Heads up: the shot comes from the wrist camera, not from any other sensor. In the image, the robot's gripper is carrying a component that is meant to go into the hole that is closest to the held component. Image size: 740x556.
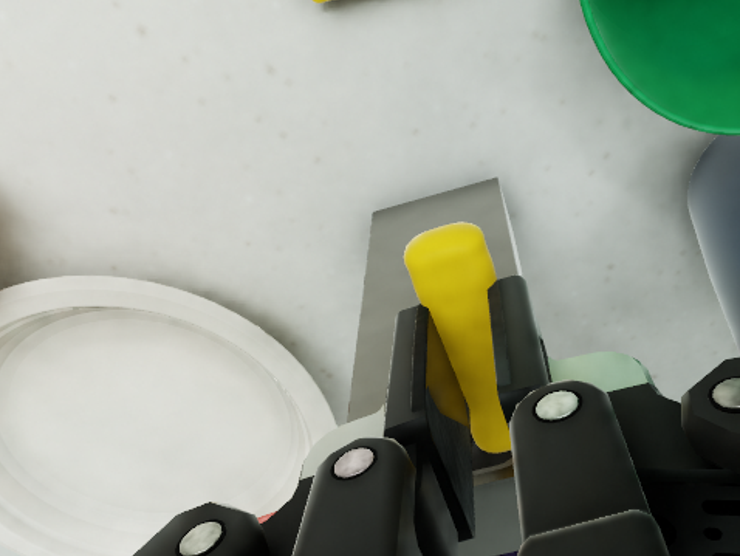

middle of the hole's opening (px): (480, 447)
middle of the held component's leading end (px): (512, 441)
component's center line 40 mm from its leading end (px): (449, 261)
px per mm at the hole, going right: 5.0
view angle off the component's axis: 51 deg
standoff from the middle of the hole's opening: 2.0 mm
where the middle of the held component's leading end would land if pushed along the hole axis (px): (515, 448)
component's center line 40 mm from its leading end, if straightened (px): (454, 272)
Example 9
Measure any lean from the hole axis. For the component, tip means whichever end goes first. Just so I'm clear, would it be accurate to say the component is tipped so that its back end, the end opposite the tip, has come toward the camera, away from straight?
No
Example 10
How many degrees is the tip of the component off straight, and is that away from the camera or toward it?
6°, toward the camera
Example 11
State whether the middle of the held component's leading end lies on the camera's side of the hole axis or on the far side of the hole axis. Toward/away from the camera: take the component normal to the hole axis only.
camera's side
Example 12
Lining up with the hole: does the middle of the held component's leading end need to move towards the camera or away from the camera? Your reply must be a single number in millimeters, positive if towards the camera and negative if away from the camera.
-3.5
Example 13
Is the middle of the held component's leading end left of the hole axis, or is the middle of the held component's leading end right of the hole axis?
right
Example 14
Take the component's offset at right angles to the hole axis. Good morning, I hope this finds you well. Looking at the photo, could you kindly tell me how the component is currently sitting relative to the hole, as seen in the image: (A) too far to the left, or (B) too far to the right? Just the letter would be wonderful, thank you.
B
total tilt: 6 deg
